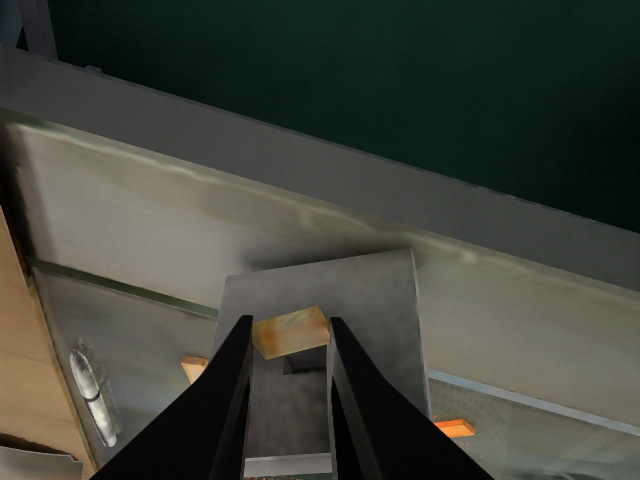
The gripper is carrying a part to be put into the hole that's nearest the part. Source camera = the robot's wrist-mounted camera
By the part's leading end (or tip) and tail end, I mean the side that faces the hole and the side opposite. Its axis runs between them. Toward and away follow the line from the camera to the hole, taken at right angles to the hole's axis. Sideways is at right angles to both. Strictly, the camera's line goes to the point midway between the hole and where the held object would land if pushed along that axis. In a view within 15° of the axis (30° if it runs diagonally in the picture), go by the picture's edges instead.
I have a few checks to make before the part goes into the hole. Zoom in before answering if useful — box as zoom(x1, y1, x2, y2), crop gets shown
zoom(220, 270, 380, 430)
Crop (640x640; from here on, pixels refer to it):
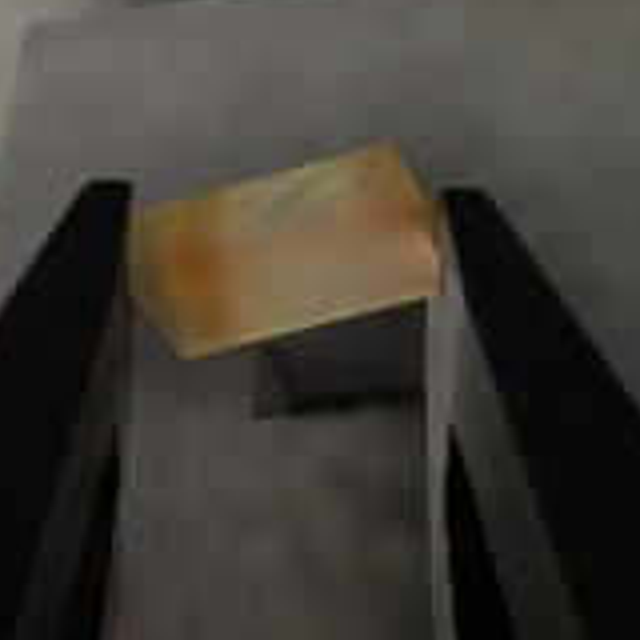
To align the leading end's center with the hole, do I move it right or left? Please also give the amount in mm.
Right, 2.9 mm
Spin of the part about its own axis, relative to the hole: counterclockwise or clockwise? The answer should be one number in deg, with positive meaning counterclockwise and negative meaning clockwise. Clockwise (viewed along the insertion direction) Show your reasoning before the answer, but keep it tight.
Across its leading end, its midline runs from [183, 336] to [455, 266]
Matched to the hole, that would run from [184, 322] to [456, 281]
So it's rolled about 6° counterclockwise
Answer: +6
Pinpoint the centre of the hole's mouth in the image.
[401, 367]
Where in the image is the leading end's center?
[318, 302]
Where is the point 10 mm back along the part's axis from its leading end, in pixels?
[261, 221]
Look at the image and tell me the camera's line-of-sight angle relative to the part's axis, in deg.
38°
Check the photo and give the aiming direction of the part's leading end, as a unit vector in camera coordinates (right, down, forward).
[0.33, 0.64, 0.69]
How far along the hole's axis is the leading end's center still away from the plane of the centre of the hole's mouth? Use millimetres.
12.0 mm
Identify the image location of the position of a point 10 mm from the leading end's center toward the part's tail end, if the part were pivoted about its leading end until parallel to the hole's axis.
[270, 217]
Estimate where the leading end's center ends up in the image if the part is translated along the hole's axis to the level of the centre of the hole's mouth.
[369, 394]
